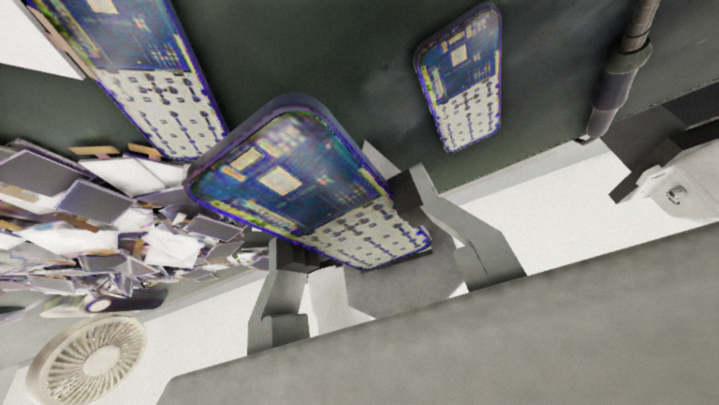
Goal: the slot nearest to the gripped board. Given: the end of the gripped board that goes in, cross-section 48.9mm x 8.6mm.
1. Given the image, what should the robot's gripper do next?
Tilt the gripped board's back end 4 deg toward the bottom of the picture and 4 deg nearer to the camera, pivoting on its leading end. Twist it 5 deg clockwise, as seen from its back end. Move the gripped board 2.7 mm toward the bottom of the picture and 2.8 mm further from the camera. Then slide it straight in.
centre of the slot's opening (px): (393, 257)
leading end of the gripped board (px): (397, 254)
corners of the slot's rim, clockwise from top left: (358, 260), (428, 238), (433, 253), (361, 274)
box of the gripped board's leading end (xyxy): [371, 239, 427, 270]
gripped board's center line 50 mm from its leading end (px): (357, 226)
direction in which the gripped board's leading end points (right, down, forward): [0.50, 0.43, 0.75]
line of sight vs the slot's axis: 22 deg
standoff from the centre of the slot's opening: 1.8 mm
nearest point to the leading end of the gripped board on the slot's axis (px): (392, 256)
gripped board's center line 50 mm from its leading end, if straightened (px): (359, 236)
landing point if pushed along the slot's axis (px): (398, 255)
